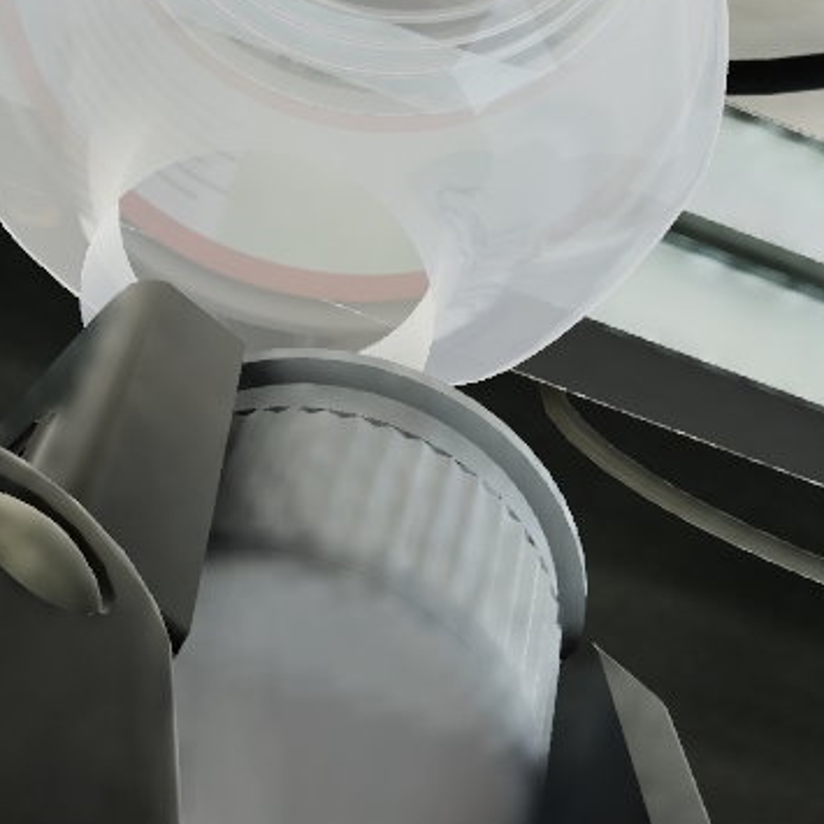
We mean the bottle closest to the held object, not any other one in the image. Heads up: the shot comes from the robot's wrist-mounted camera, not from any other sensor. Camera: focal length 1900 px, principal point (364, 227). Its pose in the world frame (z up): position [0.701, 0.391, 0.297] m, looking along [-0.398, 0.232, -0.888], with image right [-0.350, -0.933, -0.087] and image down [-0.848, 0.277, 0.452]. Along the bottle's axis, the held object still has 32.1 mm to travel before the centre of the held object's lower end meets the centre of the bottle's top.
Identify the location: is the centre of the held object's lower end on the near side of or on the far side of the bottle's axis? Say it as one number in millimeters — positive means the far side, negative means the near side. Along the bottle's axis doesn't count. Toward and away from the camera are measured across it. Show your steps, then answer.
Leading end at (331, 568), bottle at (280, 224)
Gap along the axis ≈ 32.1 mm
Pushed straight on, it lands at (378, 283)
Its miss has a component of 36.3 px to the far side
Scale that way ≈ 12.81 px/mm
Offset = 36.3 / 12.81 = 2.8 mm
Answer: 2.8
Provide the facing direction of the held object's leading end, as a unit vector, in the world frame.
[-0.06, -0.06, -1.00]
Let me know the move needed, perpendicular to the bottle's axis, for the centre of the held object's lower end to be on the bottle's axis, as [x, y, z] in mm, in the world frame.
[6.4, 4.8, 0.0]
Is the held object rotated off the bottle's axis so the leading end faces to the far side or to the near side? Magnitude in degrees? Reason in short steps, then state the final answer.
Leading end at (331, 568)
10 mm back along its center line: (294, 685)
If it were straight, that would be at (310, 692)
The difference has a component of 2.7 px to the near side
At about 15.72 px/mm, that's 2.7 / 15.72 = 0.2 mm
Its back end leans asin(0.2 / 10) = 1° that way, so its leading end points to the far side
Answer: 1° to the far side
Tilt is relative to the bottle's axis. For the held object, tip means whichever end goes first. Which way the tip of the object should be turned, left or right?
It should be turned to the left.
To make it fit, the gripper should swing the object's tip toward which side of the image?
Left
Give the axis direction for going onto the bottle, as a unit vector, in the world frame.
[0.00, 0.00, -1.00]
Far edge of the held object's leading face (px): (284, 758)
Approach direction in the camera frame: [0.09, -0.45, 0.89]
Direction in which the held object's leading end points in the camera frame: [0.17, -0.42, 0.89]
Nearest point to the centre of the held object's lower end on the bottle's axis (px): (204, 496)
